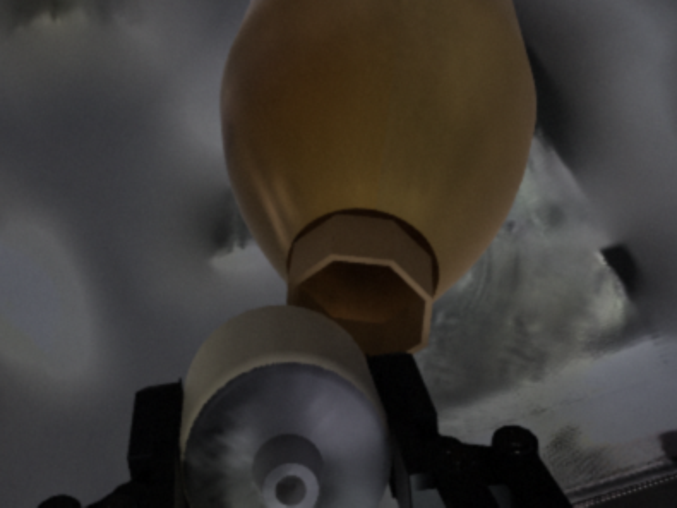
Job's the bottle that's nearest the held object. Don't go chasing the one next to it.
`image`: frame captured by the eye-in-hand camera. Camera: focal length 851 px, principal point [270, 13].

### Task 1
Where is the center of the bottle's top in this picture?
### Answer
[357, 315]

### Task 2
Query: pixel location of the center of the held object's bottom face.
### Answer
[278, 395]

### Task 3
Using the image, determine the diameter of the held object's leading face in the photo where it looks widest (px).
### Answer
190

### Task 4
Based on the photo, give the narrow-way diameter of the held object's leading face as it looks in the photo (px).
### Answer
183

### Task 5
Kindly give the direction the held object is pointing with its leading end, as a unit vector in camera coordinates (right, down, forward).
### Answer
[-0.05, -0.03, 1.00]

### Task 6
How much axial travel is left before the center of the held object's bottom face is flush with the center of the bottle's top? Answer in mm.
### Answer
13.8 mm

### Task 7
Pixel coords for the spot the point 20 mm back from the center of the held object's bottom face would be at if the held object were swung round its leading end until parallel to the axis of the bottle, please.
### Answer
[264, 487]

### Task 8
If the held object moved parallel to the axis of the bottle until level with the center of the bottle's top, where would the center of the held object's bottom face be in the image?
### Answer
[286, 343]

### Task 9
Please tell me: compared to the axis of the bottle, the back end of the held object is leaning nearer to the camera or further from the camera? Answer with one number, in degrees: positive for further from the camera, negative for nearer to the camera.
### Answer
-22

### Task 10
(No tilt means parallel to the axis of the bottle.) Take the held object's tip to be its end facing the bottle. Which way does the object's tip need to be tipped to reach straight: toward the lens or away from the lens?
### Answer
Toward the lens, by 22°.

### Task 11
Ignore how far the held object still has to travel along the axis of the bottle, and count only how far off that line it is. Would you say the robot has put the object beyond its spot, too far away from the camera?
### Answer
Yes

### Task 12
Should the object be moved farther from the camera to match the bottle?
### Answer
No

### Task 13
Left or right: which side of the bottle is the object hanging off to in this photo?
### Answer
left

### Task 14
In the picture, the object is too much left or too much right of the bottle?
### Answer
Too much left

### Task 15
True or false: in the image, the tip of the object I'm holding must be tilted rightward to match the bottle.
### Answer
True

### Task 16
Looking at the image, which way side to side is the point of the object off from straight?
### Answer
Left
